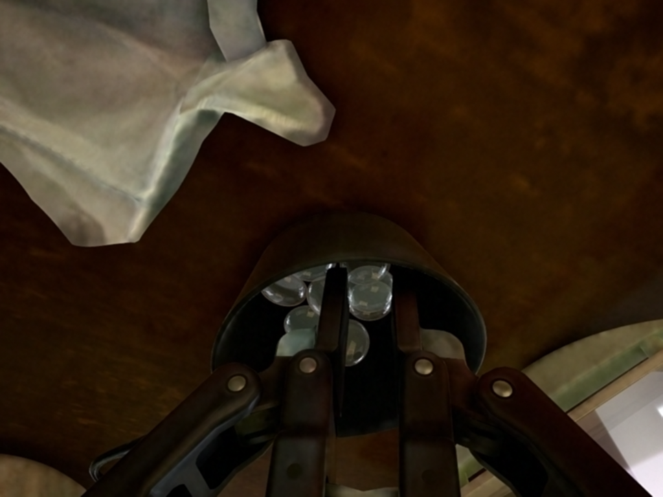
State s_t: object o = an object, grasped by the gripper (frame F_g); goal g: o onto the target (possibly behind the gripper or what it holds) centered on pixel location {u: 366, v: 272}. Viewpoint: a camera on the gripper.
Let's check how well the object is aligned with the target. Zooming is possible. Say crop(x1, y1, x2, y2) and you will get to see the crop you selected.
crop(330, 240, 430, 340)
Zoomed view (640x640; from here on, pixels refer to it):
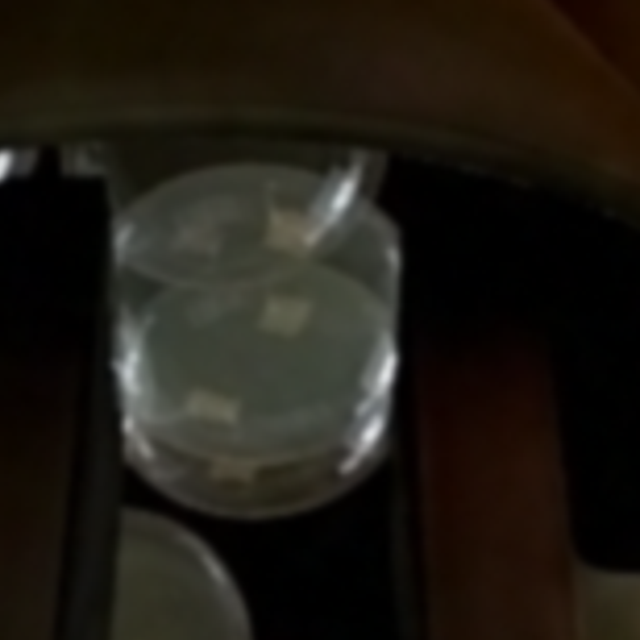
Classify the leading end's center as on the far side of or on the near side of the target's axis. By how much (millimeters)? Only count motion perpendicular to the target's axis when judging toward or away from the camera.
1 mm to the far side
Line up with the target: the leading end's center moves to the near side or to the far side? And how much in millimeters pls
1 mm to the near side
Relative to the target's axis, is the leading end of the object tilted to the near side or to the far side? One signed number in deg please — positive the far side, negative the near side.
2
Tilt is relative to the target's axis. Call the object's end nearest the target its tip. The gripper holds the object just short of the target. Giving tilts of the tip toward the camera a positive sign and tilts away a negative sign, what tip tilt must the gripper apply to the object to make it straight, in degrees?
+2°
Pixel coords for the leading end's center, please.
[254, 276]
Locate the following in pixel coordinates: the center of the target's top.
[235, 210]
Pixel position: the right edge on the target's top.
[335, 192]
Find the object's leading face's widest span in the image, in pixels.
325
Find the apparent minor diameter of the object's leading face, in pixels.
248
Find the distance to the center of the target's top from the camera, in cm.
16.8 cm
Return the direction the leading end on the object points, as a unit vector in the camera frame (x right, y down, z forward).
[0.09, -0.58, 0.81]
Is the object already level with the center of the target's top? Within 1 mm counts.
No
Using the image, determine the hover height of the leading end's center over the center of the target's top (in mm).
5
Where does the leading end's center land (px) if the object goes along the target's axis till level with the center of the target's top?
[243, 215]
